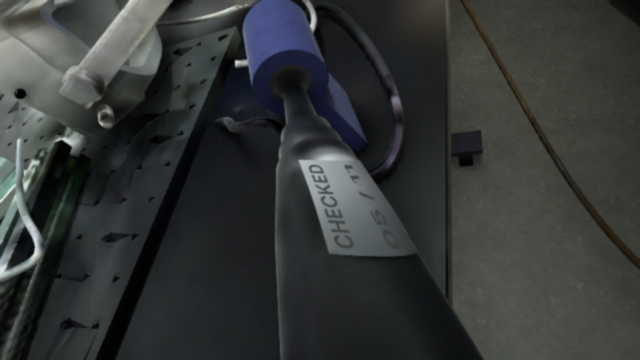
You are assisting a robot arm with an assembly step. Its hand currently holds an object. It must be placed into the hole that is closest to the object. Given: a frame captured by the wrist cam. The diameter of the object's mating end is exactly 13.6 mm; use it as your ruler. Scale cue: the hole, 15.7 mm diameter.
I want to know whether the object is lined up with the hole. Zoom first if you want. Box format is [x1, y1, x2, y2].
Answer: [220, 20, 360, 160]
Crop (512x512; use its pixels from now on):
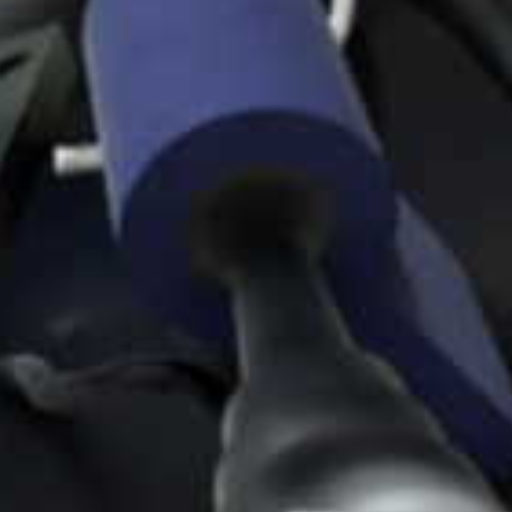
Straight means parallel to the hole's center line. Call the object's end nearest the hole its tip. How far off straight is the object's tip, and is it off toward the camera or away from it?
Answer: 4.1°, away from the camera
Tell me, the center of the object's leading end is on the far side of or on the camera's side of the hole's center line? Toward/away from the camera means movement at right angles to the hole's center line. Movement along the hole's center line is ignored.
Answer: far side
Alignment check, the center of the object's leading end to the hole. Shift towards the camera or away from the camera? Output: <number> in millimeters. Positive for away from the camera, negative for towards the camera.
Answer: -4.8
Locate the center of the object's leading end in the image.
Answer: (272, 273)
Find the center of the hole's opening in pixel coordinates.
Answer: (260, 236)
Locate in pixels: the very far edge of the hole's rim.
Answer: (275, 288)
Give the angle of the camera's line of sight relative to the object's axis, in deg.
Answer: 33.4
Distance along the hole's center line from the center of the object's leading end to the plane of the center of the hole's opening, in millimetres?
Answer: 1.2 mm
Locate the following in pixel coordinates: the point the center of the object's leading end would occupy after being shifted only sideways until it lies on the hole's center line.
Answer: (262, 242)
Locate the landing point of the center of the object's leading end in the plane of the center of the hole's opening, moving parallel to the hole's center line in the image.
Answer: (271, 268)
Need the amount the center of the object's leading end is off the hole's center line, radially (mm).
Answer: 4.8
